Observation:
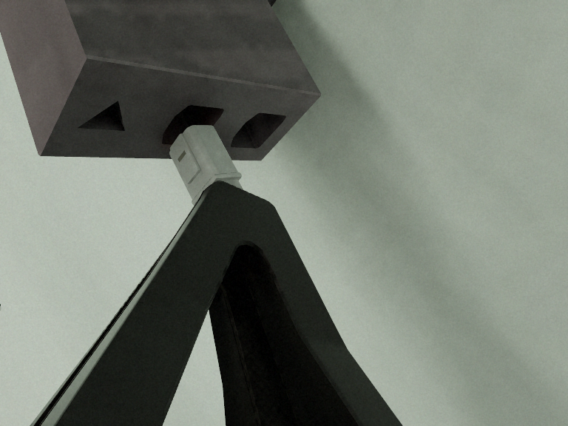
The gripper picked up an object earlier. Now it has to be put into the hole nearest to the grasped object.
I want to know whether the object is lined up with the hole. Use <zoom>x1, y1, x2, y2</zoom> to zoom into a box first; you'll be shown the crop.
<zoom>120, 90, 260, 230</zoom>
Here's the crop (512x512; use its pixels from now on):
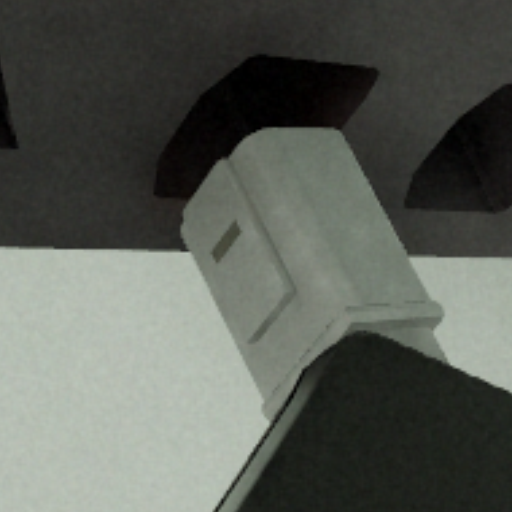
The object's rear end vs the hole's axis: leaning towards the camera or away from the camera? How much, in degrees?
away, 2.3 degrees
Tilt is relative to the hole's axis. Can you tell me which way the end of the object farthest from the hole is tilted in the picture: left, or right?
Right
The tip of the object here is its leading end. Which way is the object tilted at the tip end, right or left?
Left
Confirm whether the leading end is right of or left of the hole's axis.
left
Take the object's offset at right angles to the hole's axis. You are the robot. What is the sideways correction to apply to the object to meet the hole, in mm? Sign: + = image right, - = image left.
+1.5 mm
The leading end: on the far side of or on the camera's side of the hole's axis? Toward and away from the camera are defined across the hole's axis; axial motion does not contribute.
far side
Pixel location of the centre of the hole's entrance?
(259, 132)
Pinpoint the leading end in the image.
(255, 183)
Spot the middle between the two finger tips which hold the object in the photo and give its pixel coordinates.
(378, 450)
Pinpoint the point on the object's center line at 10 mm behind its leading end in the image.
(322, 315)
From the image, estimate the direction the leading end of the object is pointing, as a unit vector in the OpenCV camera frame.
[-0.46, -0.83, 0.30]
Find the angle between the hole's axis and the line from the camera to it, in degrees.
57.1 degrees
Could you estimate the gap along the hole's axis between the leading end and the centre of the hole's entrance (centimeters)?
0.22 cm
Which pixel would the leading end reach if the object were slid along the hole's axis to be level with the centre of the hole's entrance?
(242, 155)
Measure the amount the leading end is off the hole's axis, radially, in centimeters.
0.22 cm
